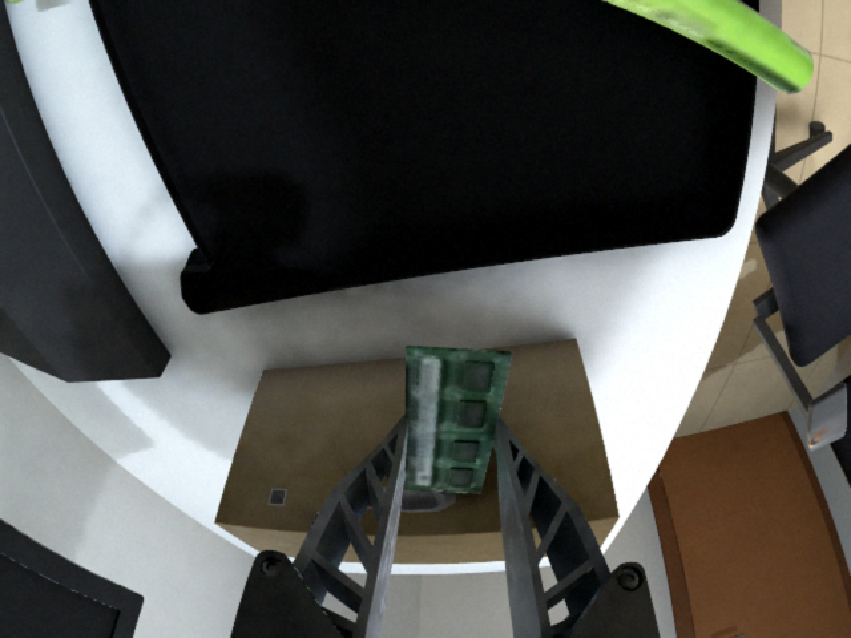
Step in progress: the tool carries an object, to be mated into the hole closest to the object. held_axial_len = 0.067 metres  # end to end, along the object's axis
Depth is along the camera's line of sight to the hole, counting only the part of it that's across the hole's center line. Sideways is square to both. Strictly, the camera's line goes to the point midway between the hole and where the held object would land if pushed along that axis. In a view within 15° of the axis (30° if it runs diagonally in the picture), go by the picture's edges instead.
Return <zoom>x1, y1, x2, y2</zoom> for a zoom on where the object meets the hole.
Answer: <zoom>300, 298, 640, 638</zoom>
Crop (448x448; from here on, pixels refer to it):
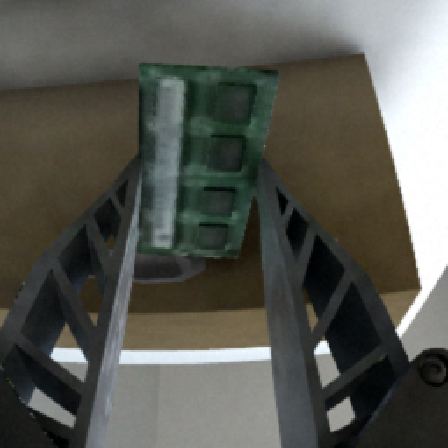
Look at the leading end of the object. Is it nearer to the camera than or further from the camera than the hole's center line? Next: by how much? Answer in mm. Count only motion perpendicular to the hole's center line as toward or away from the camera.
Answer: nearer, 7.3 mm
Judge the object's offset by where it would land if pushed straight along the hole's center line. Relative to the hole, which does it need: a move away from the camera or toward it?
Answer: away
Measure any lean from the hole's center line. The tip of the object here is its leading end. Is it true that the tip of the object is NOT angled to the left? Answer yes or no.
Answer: no
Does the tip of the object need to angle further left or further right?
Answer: Further right
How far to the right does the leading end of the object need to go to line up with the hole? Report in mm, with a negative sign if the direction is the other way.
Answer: -15.0
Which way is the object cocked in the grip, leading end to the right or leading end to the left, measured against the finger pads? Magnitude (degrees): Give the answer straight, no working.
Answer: left, 1°
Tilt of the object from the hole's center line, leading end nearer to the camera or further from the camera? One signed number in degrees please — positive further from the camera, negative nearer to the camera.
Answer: -4
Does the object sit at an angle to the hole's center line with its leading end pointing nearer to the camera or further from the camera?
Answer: nearer
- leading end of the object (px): (187, 255)
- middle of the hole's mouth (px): (134, 265)
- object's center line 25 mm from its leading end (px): (194, 200)
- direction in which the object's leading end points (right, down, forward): [-0.04, 0.84, 0.54]
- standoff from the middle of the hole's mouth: 5.6 mm
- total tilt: 16°
